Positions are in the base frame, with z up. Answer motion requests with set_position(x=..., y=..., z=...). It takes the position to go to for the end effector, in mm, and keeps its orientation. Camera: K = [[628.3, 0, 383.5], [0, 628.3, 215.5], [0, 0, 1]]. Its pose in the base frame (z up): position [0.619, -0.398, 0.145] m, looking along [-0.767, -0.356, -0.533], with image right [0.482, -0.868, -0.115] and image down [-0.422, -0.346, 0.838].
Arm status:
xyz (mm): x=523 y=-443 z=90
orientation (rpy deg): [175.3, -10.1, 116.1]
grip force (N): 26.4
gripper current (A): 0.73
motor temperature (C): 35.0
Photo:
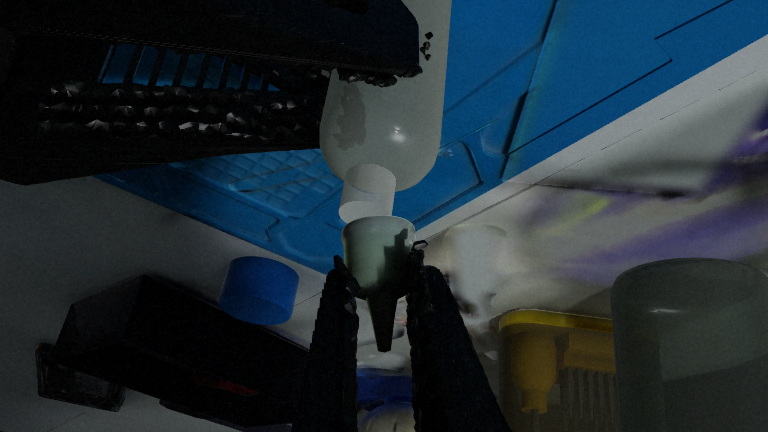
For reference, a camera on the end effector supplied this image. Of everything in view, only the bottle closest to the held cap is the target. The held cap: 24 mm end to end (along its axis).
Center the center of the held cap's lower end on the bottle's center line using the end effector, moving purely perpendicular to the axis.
set_position(x=521, y=-440, z=90)

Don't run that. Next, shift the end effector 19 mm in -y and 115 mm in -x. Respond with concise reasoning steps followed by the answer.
Now at x=523 y=-443 z=90
Move by x=-115 y=-19 z=0
x: 523 - 115 = 408
y: -443 - 19 = -462
z: 90 + 0 = 90
=> set_position(x=408, y=-462, z=90)
